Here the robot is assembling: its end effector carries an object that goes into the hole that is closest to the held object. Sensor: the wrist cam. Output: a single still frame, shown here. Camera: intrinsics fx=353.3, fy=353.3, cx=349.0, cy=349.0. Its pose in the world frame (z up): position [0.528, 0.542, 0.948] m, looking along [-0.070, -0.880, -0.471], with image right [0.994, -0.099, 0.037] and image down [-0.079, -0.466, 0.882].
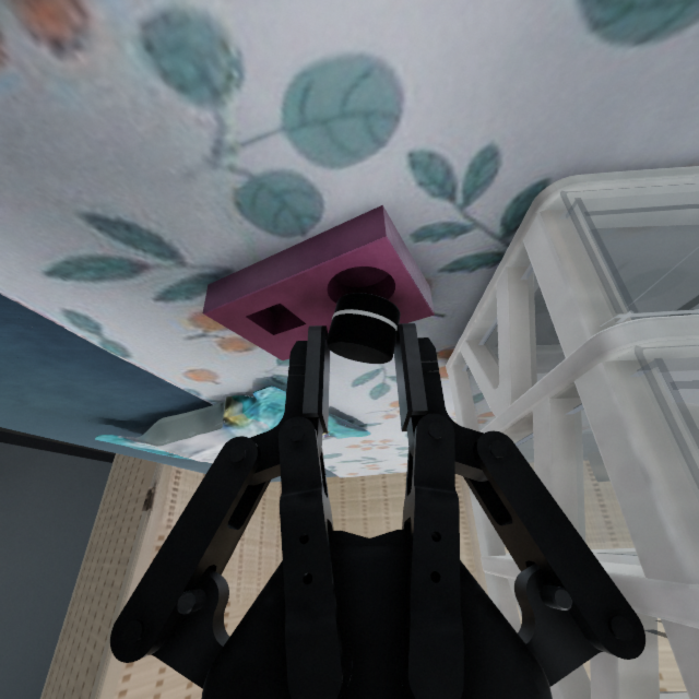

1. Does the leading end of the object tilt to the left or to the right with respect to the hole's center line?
right
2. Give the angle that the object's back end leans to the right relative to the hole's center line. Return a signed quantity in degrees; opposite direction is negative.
-16
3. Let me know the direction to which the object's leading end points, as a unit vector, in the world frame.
[0.28, 0.17, -0.95]
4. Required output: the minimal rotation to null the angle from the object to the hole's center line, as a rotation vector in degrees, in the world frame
[-10, 16, 0]
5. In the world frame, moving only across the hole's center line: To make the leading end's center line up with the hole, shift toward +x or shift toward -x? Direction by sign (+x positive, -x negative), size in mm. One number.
-3
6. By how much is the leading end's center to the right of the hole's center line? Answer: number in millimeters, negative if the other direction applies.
3
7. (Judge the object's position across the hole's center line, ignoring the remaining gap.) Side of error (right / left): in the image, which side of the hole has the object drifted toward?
Right
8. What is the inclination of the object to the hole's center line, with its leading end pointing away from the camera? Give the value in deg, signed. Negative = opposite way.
-10
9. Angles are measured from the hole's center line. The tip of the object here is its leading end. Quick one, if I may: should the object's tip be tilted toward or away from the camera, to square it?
Away
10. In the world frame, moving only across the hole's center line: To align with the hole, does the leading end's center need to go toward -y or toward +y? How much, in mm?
+y, 2 mm
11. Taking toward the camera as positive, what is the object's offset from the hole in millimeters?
-2 mm
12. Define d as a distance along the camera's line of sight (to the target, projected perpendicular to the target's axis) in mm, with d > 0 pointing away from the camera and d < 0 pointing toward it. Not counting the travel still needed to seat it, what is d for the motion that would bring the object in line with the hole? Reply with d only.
-2
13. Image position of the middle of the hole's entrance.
[361, 289]
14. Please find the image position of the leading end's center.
[369, 306]
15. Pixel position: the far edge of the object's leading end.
[371, 318]
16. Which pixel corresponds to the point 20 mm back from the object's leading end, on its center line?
[358, 351]
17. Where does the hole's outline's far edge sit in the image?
[362, 309]
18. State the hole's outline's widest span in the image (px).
68 px
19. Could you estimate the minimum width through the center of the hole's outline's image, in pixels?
42 px
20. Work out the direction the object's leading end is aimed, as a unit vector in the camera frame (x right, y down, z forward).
[0.22, -0.93, 0.28]
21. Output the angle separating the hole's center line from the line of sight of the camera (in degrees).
52°
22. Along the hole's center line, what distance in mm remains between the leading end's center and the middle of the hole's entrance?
7 mm
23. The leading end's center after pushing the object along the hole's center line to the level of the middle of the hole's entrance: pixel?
[368, 292]
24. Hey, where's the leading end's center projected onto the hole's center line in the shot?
[362, 304]
